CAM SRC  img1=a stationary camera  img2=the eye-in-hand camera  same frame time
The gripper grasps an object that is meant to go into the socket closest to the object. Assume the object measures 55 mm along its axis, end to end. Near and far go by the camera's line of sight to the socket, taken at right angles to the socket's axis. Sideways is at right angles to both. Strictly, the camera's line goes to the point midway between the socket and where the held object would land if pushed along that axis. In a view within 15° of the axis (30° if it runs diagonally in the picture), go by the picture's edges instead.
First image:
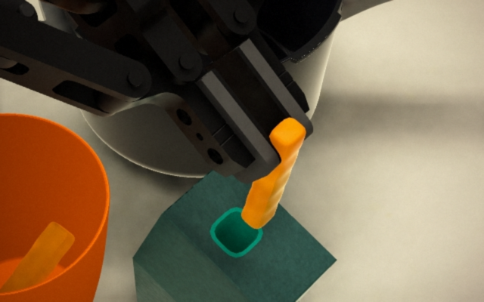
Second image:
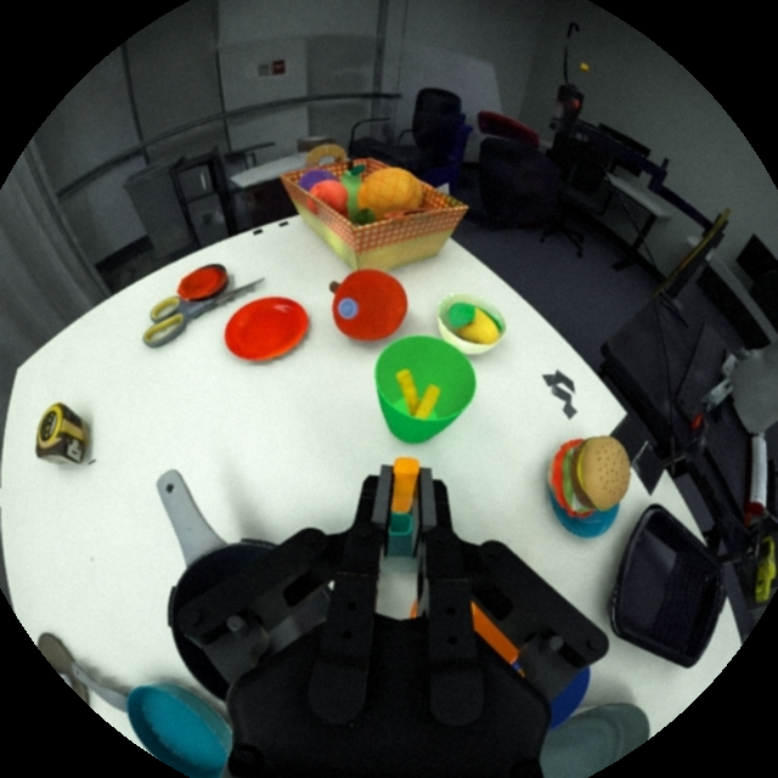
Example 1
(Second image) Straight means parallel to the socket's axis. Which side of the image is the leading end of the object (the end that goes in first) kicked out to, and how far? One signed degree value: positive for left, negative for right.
3°
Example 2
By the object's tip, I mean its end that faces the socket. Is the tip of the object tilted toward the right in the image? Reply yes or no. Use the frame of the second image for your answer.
no
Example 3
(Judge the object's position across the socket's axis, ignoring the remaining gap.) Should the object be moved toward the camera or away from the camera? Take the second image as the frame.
toward the camera
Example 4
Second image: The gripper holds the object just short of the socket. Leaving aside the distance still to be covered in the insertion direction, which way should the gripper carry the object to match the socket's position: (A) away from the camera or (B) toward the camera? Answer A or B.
B
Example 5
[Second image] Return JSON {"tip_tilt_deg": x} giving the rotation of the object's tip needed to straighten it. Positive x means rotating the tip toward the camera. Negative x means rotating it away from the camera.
{"tip_tilt_deg": 9}
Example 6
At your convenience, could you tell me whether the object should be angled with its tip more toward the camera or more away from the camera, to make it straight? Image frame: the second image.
Toward
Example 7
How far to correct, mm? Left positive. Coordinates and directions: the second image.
2 mm
